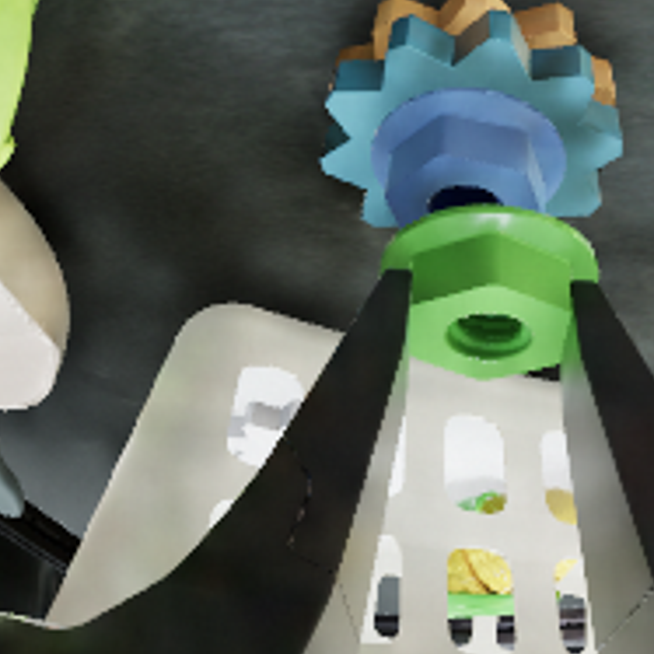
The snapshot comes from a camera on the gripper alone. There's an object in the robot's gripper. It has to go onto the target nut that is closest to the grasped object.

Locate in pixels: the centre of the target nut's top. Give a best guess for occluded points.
(465, 212)
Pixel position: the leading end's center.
(489, 273)
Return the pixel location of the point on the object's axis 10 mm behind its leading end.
(488, 325)
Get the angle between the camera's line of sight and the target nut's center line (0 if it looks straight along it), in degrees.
48.7°
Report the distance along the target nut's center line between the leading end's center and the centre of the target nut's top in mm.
10.4 mm
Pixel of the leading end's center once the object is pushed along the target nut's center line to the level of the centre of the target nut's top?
(490, 223)
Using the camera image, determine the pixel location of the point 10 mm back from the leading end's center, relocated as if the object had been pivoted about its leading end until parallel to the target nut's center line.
(488, 325)
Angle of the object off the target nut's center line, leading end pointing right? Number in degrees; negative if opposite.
-0.5
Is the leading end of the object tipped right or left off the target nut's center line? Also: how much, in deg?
Left, 0.5°
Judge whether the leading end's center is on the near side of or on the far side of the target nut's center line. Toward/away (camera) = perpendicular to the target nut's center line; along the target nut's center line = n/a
Far side
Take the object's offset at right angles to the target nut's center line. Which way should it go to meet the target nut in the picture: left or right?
Left
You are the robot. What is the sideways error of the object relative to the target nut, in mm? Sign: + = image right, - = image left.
+4.1 mm
